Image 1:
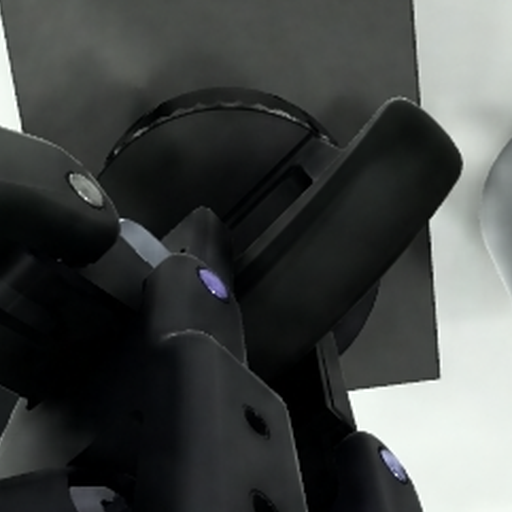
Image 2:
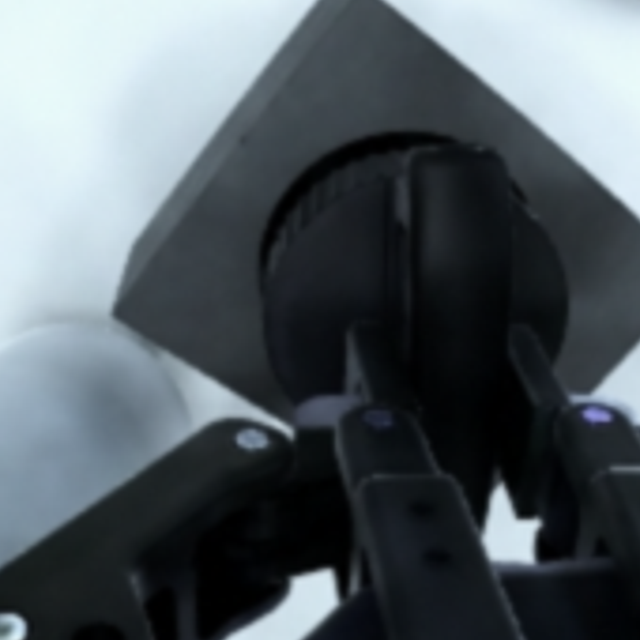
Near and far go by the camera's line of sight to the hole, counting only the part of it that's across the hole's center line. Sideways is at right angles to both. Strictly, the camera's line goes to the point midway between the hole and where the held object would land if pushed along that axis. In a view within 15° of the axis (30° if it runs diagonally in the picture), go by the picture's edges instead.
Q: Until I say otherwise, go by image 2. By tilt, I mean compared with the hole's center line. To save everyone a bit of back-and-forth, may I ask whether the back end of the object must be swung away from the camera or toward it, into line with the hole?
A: Away
